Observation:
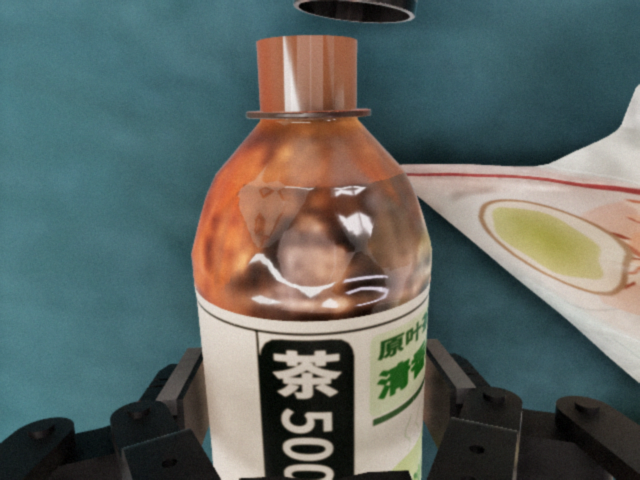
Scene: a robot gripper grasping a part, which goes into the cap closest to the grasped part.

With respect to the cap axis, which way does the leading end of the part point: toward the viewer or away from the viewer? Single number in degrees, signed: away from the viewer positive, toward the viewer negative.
1
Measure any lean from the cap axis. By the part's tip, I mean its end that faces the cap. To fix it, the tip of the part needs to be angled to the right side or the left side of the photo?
It needs to be angled to the right side.
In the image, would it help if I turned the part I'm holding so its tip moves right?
Yes
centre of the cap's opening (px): [353, 12]
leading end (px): [306, 41]
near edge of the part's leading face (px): [304, 35]
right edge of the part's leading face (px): [357, 40]
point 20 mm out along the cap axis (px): [344, 97]
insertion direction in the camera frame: [0.10, -0.95, -0.30]
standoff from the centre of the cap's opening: 0.0078 m
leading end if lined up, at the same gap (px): [350, 46]
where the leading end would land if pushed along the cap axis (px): [309, 7]
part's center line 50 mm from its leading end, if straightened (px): [291, 233]
